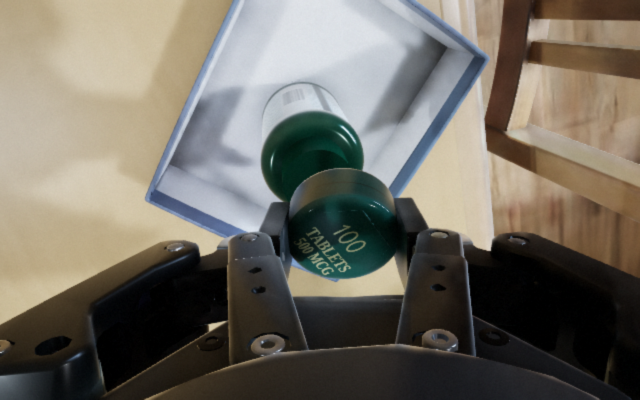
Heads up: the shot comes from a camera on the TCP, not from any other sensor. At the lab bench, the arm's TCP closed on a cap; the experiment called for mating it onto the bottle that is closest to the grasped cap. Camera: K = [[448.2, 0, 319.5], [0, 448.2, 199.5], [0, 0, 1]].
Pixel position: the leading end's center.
[341, 210]
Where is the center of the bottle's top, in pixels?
[318, 183]
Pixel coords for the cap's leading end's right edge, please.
[393, 200]
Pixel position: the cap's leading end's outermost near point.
[327, 168]
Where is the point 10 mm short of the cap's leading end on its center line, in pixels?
[342, 228]
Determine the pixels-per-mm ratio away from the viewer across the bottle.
2.1
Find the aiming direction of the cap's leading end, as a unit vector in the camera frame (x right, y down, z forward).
[0.01, -0.62, 0.78]
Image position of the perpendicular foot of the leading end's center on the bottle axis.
[326, 213]
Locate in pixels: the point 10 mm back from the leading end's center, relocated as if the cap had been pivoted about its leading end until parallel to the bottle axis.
[345, 222]
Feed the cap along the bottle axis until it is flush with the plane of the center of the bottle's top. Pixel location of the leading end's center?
[331, 180]
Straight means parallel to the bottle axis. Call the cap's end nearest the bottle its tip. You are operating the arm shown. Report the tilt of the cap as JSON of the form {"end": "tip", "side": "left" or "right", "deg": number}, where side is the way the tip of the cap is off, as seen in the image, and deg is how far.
{"end": "tip", "side": "right", "deg": 9}
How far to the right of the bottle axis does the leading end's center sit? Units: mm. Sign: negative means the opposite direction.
5.9
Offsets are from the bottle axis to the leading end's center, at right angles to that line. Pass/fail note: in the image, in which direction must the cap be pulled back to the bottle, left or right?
Left
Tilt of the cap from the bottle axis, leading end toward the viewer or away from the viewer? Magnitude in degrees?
11° toward
